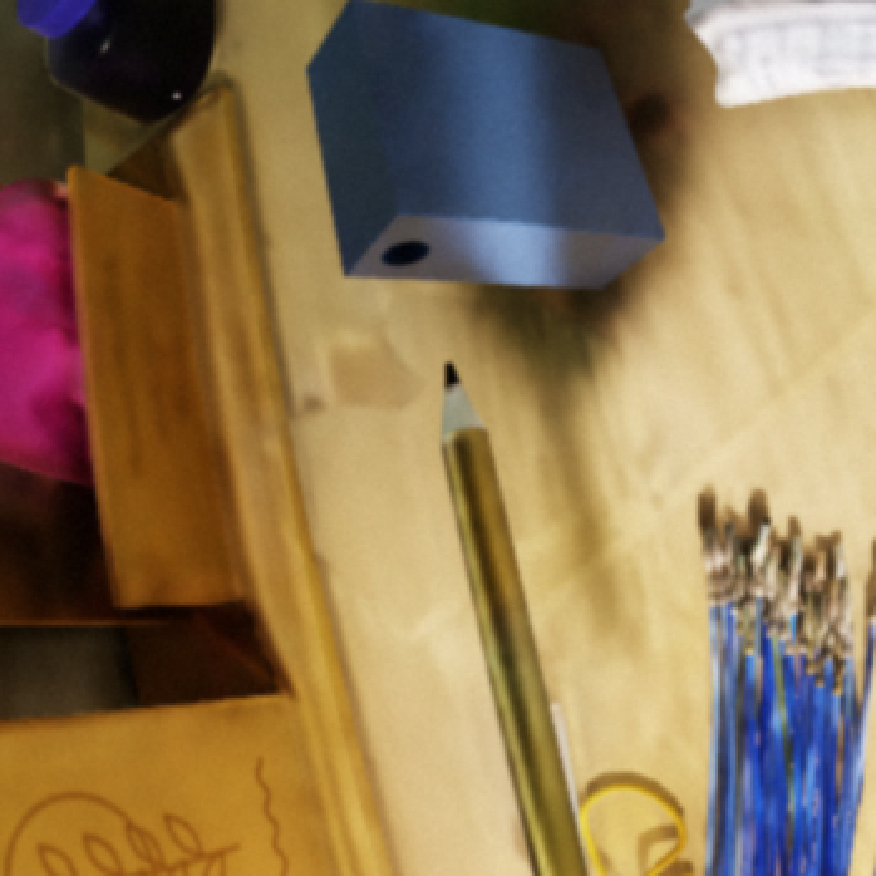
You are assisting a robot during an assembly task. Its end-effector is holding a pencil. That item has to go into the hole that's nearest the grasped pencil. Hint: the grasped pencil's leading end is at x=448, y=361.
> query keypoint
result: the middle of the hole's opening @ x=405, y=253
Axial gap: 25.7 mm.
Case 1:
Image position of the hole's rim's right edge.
x=429, y=248

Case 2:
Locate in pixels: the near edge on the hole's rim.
x=402, y=242

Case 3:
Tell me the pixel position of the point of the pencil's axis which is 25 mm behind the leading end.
x=476, y=495

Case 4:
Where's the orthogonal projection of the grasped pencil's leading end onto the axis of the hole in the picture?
x=433, y=377

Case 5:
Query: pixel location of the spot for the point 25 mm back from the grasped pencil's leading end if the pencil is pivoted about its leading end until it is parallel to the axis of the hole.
x=480, y=497

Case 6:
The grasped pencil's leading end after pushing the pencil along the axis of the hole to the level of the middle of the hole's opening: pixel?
x=418, y=235

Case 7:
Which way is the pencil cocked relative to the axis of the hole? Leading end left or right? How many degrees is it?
1° right

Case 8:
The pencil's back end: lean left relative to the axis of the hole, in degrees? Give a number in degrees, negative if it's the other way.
1

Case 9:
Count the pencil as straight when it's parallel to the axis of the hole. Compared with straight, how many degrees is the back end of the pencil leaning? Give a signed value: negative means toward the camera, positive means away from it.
-4°

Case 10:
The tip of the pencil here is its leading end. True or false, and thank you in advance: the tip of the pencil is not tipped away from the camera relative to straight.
False

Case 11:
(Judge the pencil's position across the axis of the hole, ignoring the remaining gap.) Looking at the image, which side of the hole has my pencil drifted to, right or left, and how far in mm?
Right, 3.2 mm

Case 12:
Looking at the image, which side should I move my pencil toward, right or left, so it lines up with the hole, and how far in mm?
Left, 3.2 mm

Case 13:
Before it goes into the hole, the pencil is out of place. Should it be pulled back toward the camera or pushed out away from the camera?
Pushed out

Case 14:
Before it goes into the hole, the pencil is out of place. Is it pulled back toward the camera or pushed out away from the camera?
Pulled back
